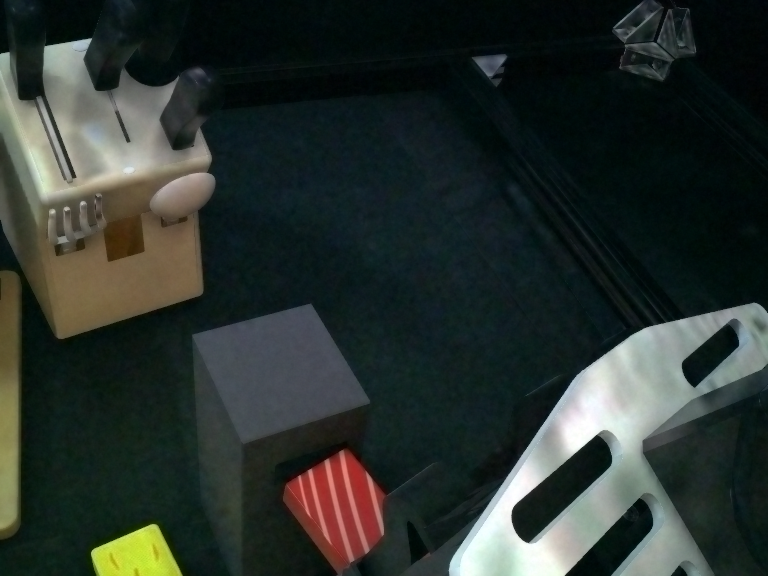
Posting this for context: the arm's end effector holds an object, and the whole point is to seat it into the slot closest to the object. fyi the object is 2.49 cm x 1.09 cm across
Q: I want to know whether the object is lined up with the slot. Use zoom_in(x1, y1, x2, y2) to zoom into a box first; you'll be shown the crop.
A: zoom_in(230, 410, 390, 570)
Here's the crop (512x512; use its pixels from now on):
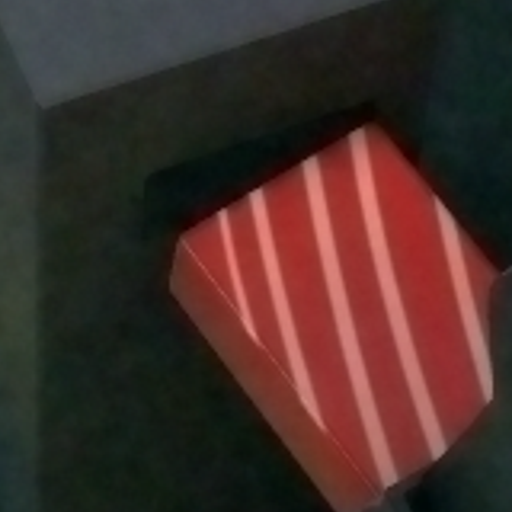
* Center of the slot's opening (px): (259, 169)
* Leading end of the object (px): (270, 200)
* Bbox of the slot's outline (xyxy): [141, 97, 376, 242]
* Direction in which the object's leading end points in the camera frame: [-0.61, -0.66, 0.44]
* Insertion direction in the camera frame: [-0.45, -0.64, 0.62]
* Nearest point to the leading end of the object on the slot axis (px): (274, 198)
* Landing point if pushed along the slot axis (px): (255, 171)
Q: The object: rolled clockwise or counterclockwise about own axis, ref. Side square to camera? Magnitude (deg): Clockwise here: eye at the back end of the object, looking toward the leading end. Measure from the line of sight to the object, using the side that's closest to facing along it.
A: Clockwise, 22.9°
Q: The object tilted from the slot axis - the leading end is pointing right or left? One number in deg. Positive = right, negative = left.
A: -9.8
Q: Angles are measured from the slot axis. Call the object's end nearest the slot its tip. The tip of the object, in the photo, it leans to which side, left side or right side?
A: left
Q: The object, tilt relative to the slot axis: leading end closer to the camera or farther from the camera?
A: Closer
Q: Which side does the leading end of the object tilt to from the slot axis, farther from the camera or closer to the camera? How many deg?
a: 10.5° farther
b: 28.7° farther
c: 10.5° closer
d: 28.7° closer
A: c
